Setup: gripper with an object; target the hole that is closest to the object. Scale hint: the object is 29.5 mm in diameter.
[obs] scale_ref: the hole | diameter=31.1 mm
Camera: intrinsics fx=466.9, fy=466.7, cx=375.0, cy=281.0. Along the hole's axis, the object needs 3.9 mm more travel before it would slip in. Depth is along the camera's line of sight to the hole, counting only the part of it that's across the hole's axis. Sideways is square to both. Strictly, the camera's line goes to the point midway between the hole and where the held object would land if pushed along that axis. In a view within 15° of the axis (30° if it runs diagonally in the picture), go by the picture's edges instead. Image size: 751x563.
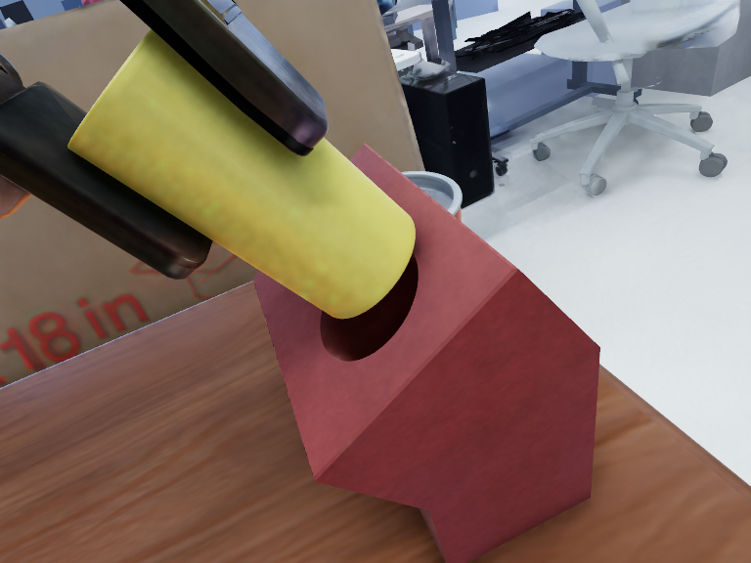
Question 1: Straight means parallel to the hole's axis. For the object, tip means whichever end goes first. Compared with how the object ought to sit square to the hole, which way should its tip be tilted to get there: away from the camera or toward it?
Away from the camera
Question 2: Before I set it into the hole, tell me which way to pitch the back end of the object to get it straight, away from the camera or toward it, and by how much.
Toward the camera by 4°
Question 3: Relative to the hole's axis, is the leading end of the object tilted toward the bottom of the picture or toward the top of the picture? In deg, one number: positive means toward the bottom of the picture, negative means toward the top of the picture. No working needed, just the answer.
2
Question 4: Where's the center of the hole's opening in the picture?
(365, 298)
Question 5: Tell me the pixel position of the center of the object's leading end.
(366, 263)
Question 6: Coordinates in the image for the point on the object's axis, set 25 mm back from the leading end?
(283, 199)
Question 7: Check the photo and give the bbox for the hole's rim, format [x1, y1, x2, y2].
[320, 240, 418, 361]
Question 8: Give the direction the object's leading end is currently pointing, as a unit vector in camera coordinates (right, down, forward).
[0.67, 0.50, 0.54]
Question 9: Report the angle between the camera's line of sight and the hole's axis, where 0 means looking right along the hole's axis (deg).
53
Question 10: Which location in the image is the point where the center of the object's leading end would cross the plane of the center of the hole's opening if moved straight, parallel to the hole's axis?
(377, 270)
